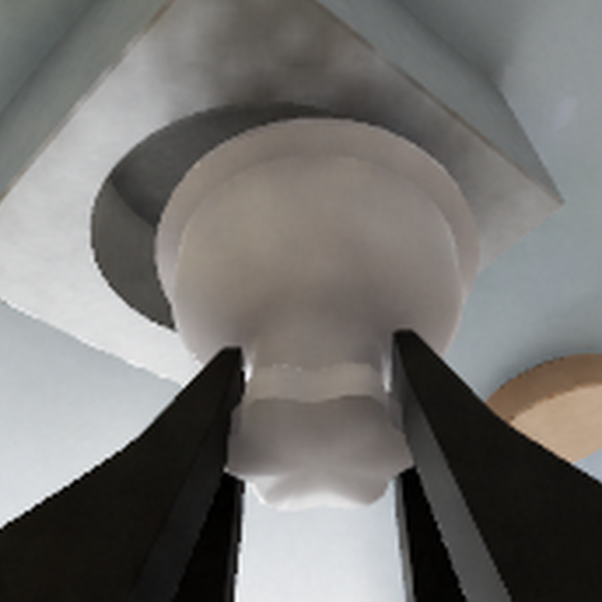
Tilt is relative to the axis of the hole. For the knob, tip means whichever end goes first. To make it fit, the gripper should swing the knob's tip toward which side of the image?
Left
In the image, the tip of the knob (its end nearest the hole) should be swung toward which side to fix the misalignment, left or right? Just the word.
left
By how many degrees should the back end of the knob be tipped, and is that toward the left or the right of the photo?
7°, toward the right.
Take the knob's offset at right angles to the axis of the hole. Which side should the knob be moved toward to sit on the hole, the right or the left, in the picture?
left
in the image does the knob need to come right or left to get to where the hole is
left
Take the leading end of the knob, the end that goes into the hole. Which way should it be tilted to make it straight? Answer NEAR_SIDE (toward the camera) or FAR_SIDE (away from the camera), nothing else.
NEAR_SIDE
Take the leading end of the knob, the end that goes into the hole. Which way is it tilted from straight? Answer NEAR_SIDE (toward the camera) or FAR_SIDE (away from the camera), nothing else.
FAR_SIDE
